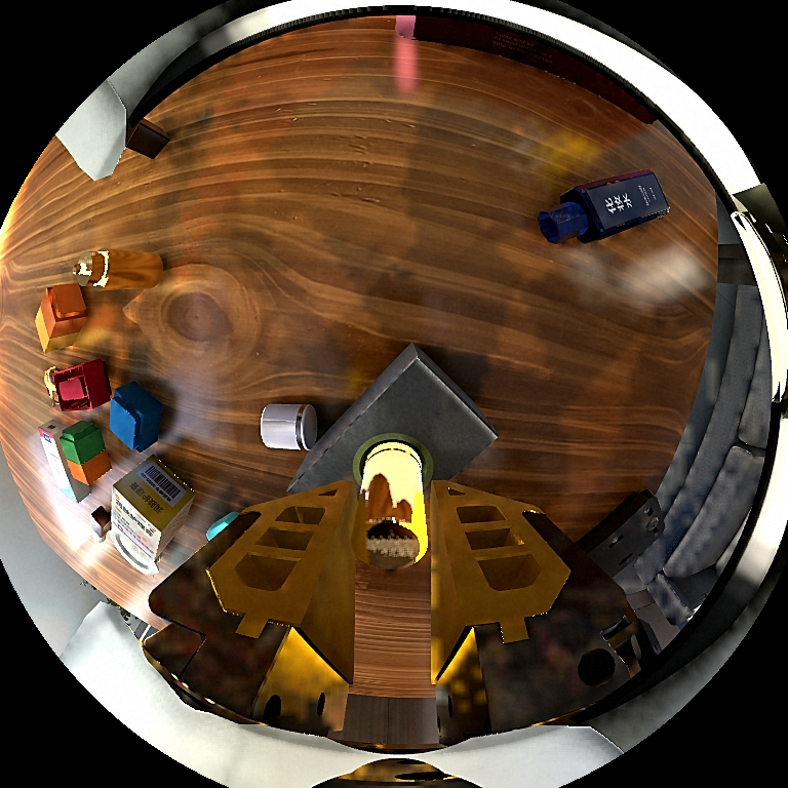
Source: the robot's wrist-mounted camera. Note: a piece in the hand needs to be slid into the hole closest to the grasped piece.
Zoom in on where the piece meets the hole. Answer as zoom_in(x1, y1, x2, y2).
zoom_in(270, 400, 490, 620)
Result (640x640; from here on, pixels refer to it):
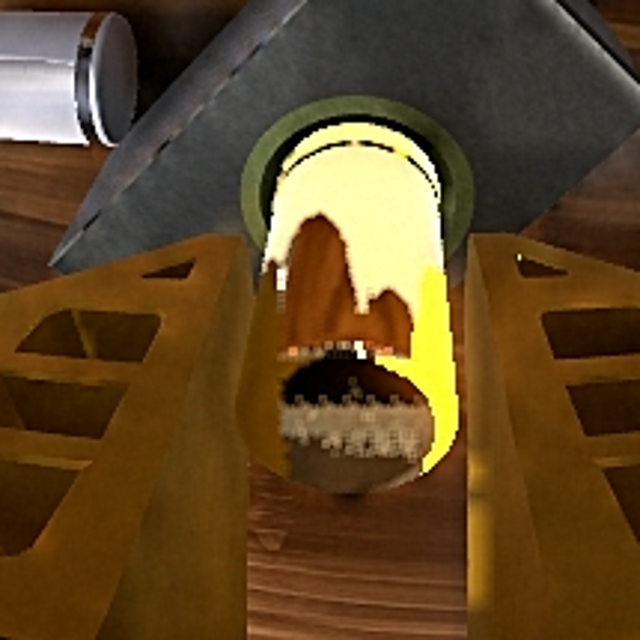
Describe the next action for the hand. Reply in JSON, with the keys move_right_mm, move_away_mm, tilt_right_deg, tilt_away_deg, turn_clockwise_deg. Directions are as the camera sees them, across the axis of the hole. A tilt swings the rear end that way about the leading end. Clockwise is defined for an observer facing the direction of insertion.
{"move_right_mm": 0.0, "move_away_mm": 2.0, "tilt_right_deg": 0, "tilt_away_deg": -1, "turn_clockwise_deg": 0}
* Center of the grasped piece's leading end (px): (357, 195)
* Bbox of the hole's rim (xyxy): [260, 114, 455, 280]
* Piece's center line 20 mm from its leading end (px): (353, 290)
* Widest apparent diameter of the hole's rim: 196 px
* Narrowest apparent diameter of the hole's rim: 165 px
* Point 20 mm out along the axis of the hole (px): (354, 294)
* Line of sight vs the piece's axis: 32°
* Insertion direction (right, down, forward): [0.01, -0.30, 0.96]
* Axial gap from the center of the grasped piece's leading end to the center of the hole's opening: 1.4 mm
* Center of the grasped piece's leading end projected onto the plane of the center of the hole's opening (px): (357, 189)
